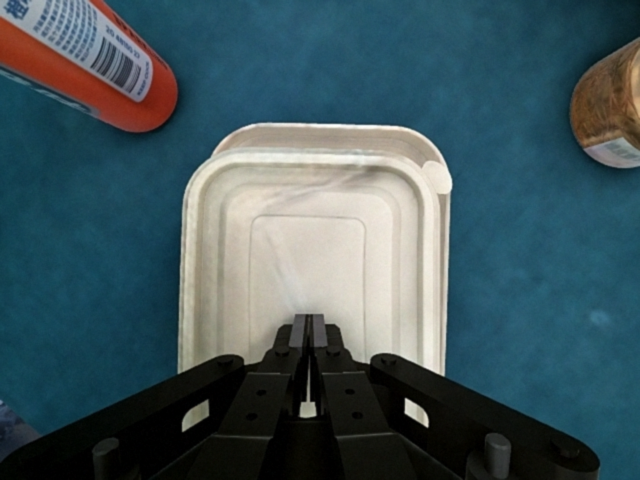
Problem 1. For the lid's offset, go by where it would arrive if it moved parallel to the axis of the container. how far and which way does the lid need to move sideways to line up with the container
5.9 mm right
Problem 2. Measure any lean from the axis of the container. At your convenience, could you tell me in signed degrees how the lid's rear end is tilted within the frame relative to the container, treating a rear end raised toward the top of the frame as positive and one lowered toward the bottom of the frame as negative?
+3°
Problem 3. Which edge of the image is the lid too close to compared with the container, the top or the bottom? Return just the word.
bottom
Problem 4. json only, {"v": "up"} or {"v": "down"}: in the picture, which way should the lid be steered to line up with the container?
{"v": "up"}
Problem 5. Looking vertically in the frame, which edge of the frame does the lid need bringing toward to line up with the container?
The top edge
